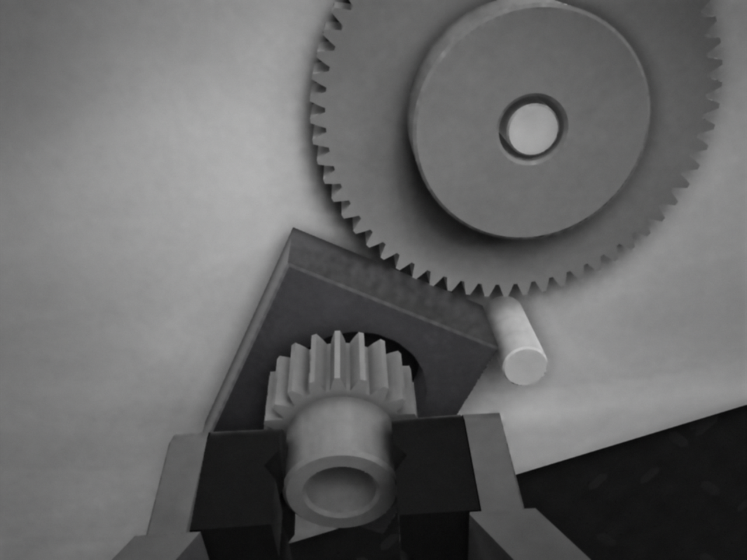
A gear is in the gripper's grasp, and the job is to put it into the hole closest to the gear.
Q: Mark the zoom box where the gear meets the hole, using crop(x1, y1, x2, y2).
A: crop(110, 210, 460, 560)
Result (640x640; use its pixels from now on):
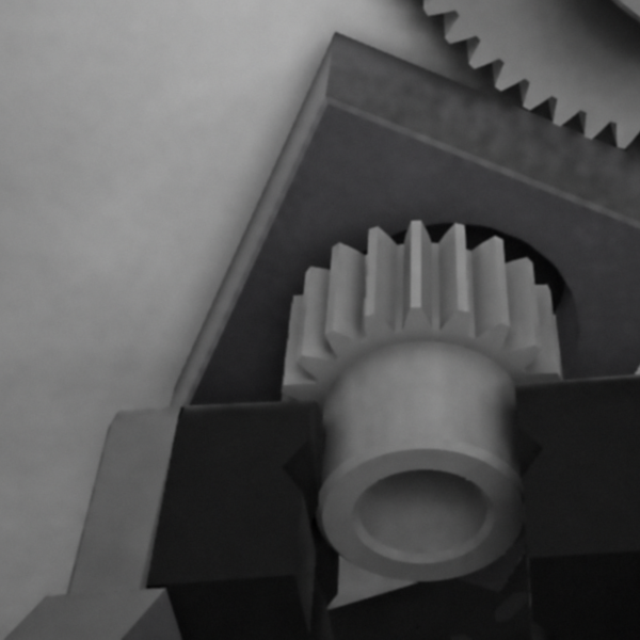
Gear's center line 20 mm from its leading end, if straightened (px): (424, 479)

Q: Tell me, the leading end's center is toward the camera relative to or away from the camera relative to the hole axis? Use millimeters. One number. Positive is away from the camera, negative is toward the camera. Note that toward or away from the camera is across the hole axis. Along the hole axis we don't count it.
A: -7.2

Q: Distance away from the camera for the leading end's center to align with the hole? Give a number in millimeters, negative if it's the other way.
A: 7.2
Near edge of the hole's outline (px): (447, 222)
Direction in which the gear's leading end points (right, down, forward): [-0.04, -0.57, 0.82]
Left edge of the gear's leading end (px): (290, 327)
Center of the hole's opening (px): (450, 336)
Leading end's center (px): (423, 324)
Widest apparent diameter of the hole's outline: 259 px
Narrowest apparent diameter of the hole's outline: 216 px
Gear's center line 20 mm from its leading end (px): (423, 511)

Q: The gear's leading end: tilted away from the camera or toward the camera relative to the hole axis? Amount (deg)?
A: Toward, 9°
